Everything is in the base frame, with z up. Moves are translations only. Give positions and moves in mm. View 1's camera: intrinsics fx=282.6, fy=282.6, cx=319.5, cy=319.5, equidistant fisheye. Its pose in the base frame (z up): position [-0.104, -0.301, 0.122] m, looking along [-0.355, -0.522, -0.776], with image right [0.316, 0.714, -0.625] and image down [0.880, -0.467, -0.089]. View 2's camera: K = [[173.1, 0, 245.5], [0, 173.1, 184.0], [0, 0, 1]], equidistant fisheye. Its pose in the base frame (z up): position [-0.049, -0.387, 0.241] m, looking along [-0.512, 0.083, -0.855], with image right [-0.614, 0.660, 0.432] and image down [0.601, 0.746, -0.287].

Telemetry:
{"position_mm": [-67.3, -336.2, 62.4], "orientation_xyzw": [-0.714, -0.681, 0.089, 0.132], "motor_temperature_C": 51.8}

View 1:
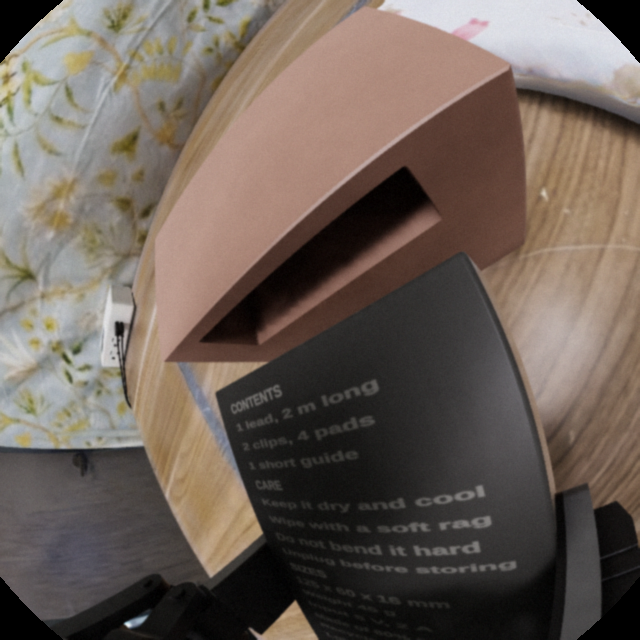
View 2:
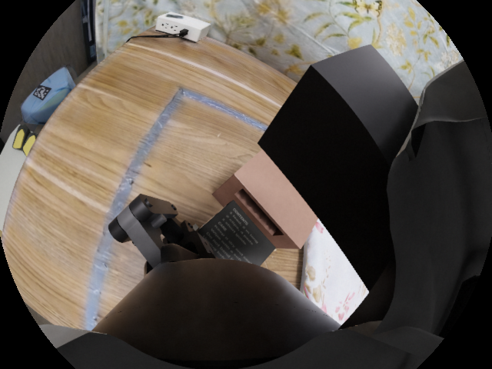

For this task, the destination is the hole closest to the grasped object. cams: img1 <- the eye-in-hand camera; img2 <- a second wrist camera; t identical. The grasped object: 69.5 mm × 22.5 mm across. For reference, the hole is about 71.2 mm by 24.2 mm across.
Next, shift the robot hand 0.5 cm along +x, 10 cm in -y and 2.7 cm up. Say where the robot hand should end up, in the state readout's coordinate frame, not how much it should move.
[-62.3, -436.2, 89.4]
